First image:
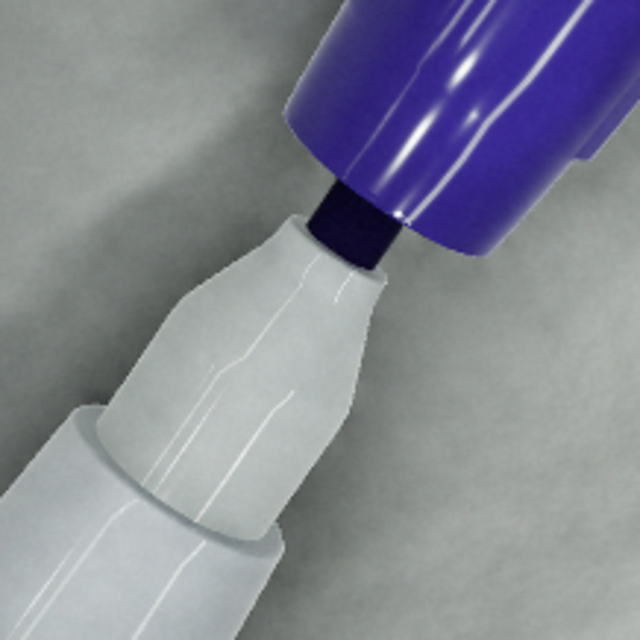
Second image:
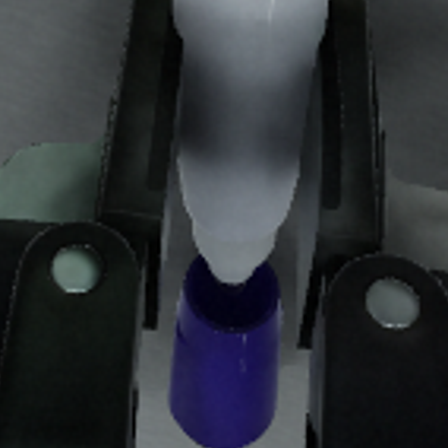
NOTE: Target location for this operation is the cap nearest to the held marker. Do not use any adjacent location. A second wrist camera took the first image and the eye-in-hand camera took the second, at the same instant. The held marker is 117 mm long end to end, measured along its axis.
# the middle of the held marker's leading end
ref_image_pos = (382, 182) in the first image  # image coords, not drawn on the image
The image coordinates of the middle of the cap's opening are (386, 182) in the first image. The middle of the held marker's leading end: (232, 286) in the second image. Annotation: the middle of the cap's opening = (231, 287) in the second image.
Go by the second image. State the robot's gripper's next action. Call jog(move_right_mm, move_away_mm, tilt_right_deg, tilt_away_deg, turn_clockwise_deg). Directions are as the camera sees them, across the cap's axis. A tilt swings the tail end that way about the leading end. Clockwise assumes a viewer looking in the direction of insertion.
jog(-0.2, 0.0, 1, 2, 0)
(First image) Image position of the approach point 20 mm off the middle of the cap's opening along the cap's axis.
(191, 452)
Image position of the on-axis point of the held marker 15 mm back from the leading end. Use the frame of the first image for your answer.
(238, 391)
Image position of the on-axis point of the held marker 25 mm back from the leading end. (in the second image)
(240, 185)
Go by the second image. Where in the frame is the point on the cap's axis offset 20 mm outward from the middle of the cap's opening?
(239, 203)
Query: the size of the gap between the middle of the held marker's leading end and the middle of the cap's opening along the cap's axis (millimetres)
0.2
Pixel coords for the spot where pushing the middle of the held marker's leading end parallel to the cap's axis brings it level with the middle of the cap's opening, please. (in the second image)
(232, 287)
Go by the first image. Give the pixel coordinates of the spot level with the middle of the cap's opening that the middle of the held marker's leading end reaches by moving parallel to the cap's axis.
(384, 180)
